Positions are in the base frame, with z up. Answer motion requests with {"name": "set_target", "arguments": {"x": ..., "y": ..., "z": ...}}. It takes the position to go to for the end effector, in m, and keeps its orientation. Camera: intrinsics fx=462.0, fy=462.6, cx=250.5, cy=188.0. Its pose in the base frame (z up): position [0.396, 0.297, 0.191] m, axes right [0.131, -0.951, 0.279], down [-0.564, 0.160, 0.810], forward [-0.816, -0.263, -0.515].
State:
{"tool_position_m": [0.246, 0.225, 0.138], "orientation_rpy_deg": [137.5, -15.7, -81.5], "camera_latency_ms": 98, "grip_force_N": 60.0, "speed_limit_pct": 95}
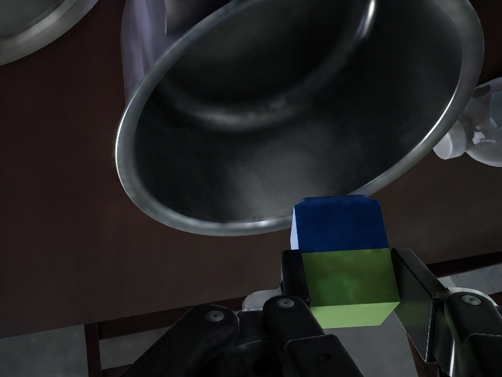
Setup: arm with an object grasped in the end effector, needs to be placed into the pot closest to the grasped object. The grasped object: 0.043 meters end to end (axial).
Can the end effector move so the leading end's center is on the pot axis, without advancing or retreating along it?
{"name": "set_target", "arguments": {"x": 0.257, "y": 0.228, "z": 0.138}}
